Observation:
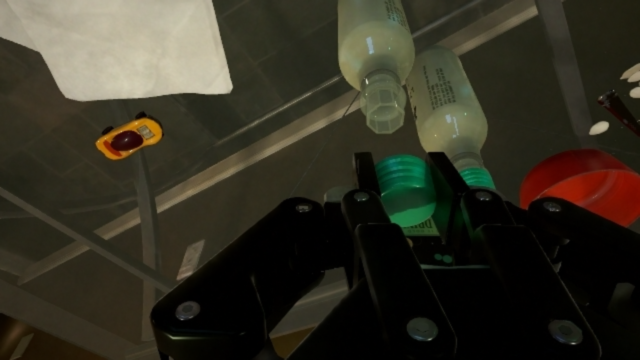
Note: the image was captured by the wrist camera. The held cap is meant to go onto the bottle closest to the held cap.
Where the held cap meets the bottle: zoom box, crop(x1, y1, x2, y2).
crop(290, 30, 510, 250)
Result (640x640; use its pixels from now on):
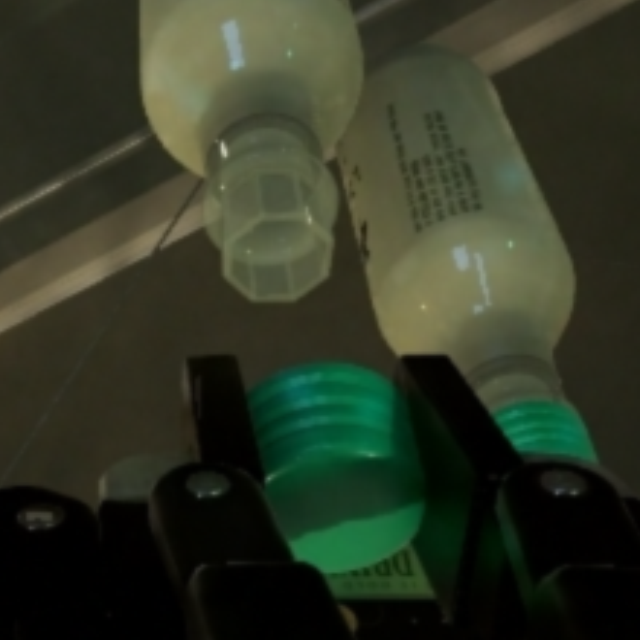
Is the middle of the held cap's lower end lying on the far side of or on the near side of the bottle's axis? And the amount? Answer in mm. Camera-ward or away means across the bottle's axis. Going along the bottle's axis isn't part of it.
near side, 6.6 mm
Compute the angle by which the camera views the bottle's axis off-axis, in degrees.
36°
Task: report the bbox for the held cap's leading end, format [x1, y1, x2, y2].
[226, 358, 408, 487]
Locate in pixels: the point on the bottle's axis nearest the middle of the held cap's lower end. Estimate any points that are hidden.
(307, 460)
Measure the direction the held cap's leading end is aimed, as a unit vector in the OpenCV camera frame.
[0.02, -0.71, 0.71]
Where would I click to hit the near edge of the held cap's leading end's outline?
(306, 359)
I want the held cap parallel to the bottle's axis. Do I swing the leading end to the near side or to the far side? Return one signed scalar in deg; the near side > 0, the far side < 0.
-1
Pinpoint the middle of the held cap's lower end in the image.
(316, 426)
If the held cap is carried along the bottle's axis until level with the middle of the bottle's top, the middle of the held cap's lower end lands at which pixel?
(284, 225)
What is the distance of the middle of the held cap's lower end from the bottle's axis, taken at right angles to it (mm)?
6.9 mm
